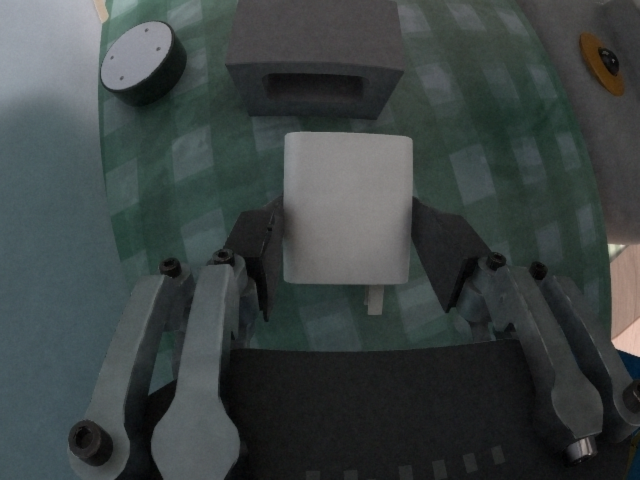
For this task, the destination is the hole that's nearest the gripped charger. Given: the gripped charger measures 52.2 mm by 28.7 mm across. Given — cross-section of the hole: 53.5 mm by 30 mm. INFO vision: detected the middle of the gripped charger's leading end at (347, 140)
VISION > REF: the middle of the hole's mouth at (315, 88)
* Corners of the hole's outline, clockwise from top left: (259, 73), (372, 77), (361, 104), (267, 101)
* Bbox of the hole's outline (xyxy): [259, 73, 372, 104]
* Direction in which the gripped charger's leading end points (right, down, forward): [0.01, -0.99, -0.13]
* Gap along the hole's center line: 35 mm
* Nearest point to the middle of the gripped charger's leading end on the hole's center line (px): (313, 150)
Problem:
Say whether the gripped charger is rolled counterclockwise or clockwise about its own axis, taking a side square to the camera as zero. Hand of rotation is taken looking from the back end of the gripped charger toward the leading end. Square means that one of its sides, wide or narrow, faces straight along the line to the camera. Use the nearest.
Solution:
Clockwise
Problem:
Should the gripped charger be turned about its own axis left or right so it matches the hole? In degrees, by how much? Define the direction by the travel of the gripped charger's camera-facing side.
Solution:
2° right
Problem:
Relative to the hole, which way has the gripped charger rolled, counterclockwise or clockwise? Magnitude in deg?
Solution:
2° counterclockwise
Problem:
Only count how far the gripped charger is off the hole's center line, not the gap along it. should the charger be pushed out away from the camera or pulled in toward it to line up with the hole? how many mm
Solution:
pushed out away from the camera, 16 mm
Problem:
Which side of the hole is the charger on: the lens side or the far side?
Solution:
the lens side
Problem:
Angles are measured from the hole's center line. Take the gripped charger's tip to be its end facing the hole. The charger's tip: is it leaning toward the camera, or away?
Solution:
toward
